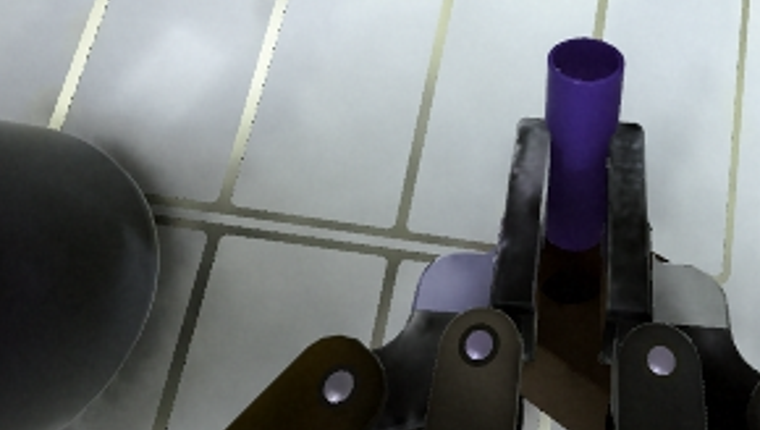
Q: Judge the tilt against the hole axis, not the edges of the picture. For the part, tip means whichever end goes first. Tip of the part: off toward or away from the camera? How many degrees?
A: Toward, 6°

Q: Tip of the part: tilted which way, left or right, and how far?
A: 4° to the left

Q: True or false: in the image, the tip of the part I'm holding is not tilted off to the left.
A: False

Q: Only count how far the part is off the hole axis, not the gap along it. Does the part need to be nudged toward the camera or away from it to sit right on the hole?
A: Toward it

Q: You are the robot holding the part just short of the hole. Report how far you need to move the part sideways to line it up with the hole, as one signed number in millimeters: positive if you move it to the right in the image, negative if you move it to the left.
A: -1 mm
